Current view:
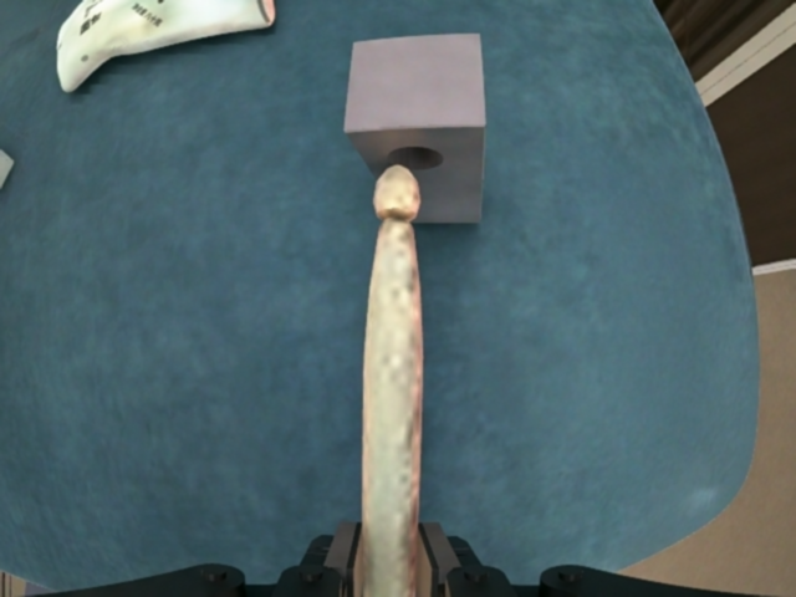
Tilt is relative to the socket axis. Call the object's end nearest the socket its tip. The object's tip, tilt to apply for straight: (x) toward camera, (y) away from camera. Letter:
x
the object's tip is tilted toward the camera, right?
no
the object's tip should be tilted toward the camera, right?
yes
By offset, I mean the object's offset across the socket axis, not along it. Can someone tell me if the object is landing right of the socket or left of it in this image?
It's landing left of it.
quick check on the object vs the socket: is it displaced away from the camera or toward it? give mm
away from the camera, 3.1 mm
